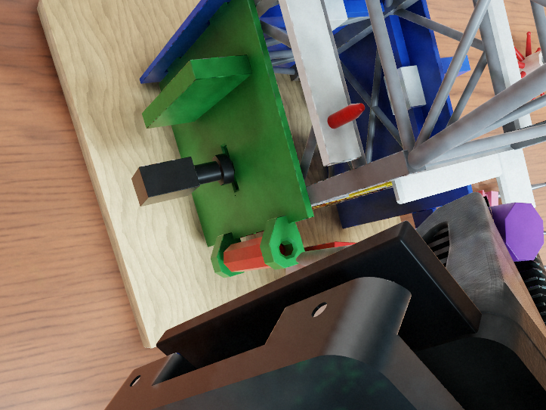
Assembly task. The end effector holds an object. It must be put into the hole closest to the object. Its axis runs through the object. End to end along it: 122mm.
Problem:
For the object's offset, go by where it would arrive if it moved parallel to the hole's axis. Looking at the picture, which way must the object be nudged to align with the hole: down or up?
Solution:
Up
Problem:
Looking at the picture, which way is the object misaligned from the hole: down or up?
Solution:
Down
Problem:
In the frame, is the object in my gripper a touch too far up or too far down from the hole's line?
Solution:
down
